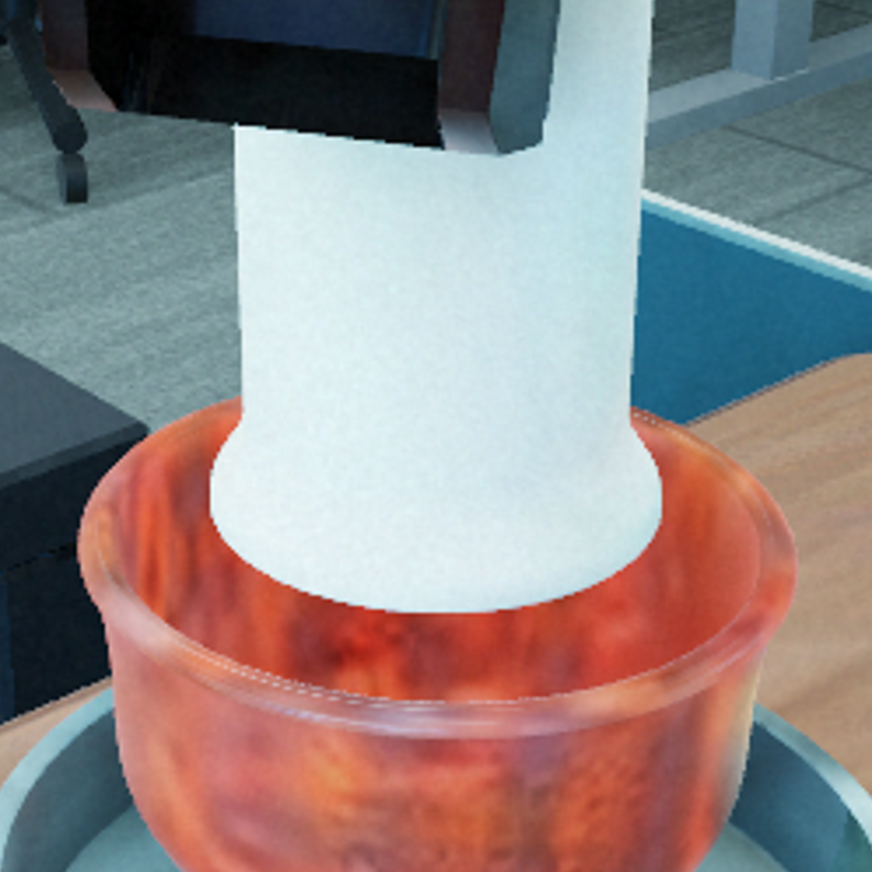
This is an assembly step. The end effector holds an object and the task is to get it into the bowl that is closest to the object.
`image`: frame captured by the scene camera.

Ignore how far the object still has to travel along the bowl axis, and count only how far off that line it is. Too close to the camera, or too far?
Too close.
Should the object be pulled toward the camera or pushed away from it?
pushed
